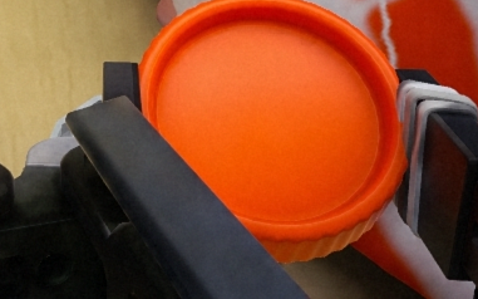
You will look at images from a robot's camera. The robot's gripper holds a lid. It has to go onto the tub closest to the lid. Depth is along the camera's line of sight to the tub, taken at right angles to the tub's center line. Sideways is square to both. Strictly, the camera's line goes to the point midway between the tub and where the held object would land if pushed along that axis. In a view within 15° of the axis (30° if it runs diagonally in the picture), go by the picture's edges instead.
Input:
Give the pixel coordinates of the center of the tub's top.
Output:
x=145, y=173
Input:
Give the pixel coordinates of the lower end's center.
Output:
x=261, y=128
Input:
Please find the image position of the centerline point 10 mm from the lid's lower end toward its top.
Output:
x=270, y=104
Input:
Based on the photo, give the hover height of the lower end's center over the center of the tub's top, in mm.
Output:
23.2
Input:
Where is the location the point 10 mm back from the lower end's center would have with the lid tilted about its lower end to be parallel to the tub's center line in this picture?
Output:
x=274, y=96
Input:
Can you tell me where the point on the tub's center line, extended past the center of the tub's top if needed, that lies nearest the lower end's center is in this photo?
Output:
x=162, y=106
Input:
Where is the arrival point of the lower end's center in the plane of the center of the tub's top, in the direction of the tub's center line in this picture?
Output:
x=236, y=195
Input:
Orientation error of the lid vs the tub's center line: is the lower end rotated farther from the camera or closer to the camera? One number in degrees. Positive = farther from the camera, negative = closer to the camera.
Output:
12
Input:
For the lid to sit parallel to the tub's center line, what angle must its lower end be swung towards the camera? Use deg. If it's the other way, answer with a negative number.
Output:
12
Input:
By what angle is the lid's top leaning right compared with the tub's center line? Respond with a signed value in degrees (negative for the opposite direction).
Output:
-1
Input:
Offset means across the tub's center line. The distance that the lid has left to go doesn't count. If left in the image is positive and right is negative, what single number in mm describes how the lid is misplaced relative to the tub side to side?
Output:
-19.2 mm
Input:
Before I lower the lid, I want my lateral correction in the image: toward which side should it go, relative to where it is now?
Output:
The left.
